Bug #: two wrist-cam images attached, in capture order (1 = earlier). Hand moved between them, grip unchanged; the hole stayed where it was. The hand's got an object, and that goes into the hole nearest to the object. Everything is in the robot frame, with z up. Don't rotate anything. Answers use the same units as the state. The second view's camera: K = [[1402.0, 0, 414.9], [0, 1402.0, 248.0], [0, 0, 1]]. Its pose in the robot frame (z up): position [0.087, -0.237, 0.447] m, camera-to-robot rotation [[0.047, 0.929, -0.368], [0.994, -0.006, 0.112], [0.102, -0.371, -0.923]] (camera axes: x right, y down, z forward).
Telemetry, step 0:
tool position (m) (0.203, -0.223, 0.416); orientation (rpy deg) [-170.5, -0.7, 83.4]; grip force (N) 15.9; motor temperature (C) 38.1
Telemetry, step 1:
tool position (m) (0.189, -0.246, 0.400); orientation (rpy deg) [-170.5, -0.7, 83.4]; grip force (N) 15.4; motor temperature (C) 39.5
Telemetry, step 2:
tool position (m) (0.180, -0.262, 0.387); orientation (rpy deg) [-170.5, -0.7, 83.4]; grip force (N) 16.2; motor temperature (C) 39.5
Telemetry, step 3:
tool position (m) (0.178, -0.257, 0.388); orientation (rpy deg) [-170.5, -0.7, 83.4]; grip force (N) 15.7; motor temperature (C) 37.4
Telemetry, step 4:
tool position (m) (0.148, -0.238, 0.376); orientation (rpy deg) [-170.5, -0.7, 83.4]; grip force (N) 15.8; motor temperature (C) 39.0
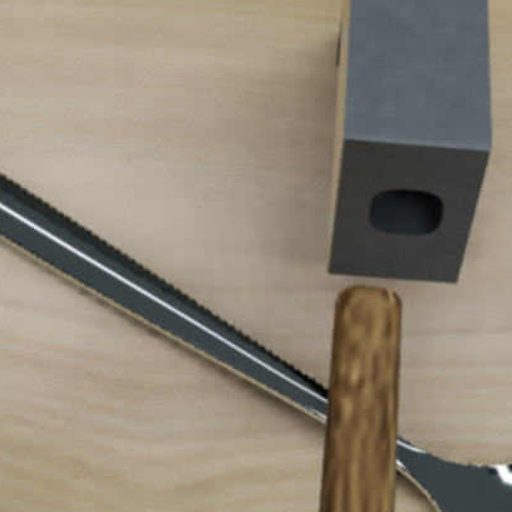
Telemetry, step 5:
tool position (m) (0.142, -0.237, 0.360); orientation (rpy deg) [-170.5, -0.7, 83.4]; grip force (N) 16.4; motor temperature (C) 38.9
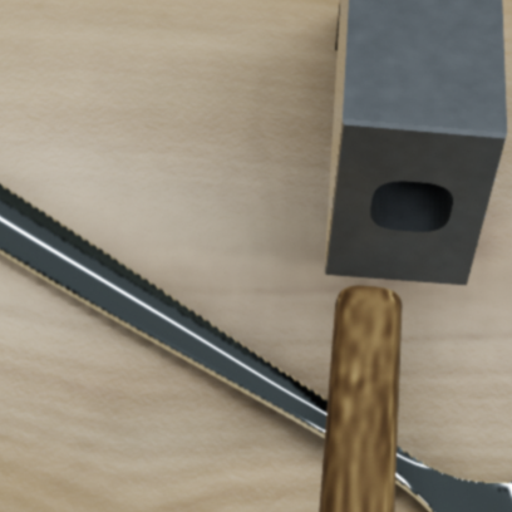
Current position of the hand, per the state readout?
(0.142, -0.237, 0.360)
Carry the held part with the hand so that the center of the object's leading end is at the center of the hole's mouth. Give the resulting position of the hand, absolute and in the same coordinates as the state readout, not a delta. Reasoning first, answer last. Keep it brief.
Now at (0.142, -0.237, 0.360)
Move by (-0.014, 0.006, -0.004)
x: 0.142 - 0.014 = 0.128
y: -0.237 + 0.006 = -0.231
z: 0.360 - 0.004 = 0.356
Answer: (0.128, -0.231, 0.356)
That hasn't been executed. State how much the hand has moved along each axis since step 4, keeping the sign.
(-0.006, 0.001, -0.016)
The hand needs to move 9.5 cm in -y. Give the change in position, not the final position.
(0.000, -0.095, 0.000)
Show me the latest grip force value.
16.4 N
